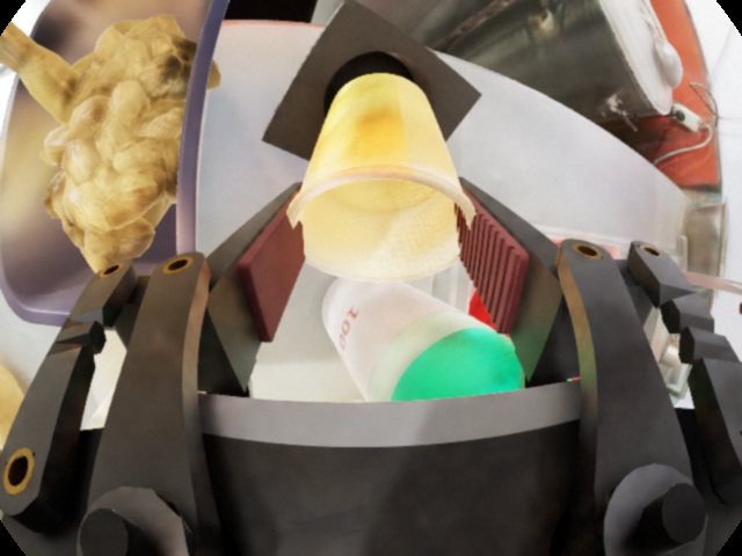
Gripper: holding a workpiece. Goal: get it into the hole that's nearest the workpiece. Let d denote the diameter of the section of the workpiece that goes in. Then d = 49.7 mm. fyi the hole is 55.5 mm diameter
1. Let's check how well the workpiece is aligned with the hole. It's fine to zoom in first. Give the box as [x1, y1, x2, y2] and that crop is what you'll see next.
[270, 30, 580, 340]
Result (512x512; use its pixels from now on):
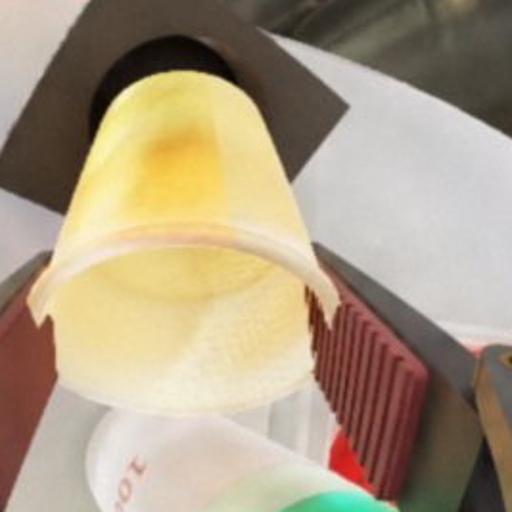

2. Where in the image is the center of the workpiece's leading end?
[182, 138]

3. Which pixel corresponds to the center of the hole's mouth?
[182, 123]

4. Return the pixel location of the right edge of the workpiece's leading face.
[262, 147]

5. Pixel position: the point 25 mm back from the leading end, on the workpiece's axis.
[183, 193]

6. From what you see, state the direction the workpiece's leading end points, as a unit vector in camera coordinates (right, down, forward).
[0.02, -0.90, 0.44]

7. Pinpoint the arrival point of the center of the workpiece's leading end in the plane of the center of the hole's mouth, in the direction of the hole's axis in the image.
[174, 131]

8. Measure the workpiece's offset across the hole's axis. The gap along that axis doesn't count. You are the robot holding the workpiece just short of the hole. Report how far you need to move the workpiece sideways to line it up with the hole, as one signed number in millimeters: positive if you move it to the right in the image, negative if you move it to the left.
+2.5 mm

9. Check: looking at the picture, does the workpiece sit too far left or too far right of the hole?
Too far left

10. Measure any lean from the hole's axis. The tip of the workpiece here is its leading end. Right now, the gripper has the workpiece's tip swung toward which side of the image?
Right

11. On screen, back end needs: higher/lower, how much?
Higher, 21°

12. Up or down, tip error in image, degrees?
Up 21°

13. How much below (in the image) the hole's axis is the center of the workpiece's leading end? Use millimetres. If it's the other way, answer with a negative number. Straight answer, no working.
2.5

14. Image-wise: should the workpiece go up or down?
Up

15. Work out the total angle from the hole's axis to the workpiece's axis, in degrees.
24 deg
